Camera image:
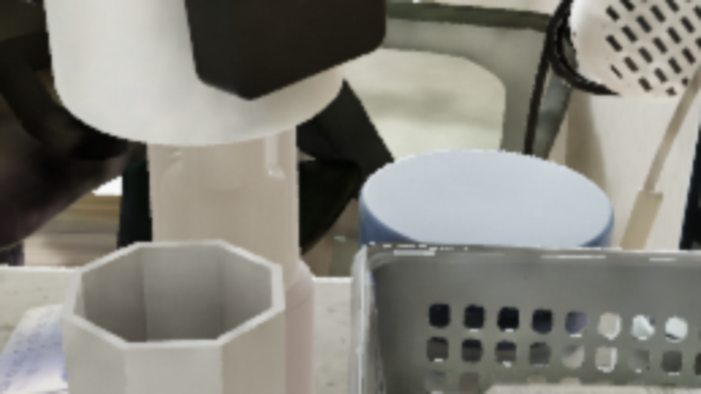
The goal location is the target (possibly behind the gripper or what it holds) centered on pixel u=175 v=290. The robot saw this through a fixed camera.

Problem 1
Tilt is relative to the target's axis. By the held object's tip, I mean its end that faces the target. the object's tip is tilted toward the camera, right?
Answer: no
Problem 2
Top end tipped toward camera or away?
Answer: toward
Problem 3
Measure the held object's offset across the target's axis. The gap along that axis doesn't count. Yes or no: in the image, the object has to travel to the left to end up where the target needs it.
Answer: Yes
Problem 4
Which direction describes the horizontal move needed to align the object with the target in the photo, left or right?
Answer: Left
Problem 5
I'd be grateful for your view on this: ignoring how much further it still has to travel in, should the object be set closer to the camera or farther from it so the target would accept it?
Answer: closer
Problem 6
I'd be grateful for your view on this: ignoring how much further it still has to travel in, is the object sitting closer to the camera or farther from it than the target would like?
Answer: farther
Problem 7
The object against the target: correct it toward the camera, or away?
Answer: toward the camera
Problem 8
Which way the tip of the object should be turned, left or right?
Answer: It should be turned to the left.
